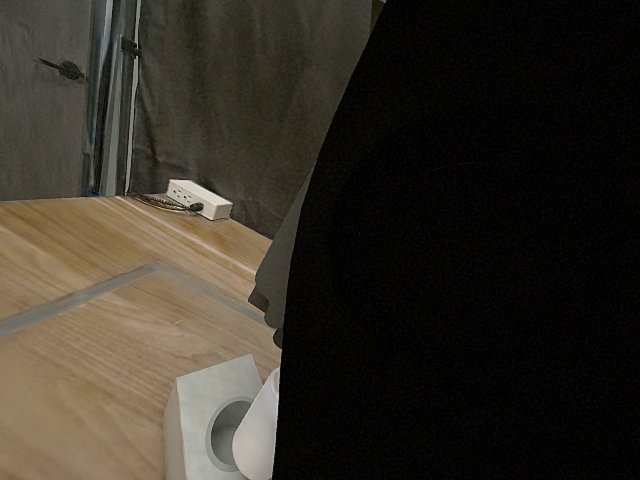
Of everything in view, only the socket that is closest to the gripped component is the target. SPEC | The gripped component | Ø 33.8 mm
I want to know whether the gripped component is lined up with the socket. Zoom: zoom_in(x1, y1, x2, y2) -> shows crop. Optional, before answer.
zoom_in(160, 320, 320, 480)
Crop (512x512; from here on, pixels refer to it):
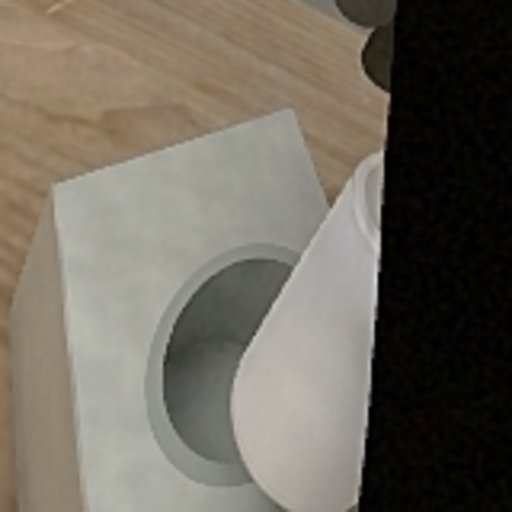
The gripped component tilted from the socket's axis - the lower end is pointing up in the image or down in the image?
Down
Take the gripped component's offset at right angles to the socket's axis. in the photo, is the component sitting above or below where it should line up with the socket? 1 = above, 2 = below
2
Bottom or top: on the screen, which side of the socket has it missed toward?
bottom
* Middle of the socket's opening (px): (250, 349)
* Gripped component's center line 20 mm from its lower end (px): (363, 320)
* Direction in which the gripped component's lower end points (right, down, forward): [-0.52, 0.85, -0.05]
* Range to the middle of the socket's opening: 20.4 cm
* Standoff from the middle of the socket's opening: 16.1 mm
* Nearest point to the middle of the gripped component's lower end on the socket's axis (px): (273, 309)
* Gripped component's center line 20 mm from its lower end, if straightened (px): (345, 357)
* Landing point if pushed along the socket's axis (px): (283, 449)
